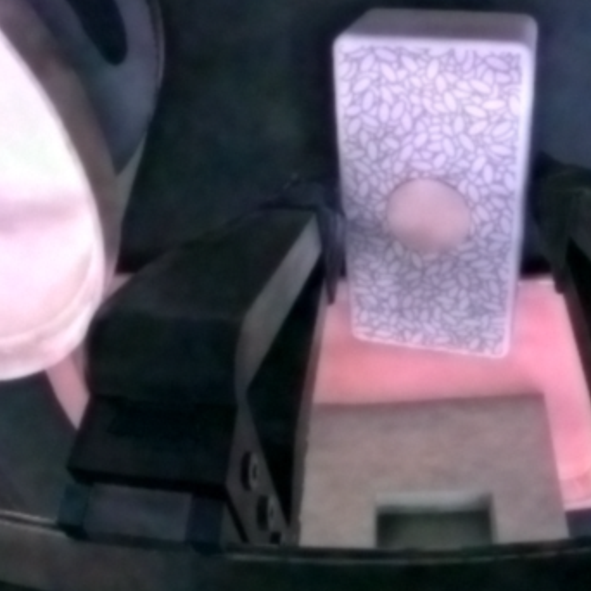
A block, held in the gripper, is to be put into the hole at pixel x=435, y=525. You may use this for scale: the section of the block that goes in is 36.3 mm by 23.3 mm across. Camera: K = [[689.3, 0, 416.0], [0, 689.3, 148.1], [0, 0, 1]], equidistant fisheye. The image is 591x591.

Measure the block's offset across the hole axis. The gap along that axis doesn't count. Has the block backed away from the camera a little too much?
Yes
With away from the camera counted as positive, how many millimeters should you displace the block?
-18.6 mm
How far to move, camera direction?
18.6 mm toward the camera.
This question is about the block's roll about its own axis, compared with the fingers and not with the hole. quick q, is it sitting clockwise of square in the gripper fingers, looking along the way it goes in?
yes
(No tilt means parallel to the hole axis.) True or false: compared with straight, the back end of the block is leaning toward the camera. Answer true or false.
false
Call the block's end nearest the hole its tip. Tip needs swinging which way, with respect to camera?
Away from the camera.
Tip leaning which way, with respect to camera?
Toward the camera.
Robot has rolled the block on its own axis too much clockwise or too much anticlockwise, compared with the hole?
clockwise
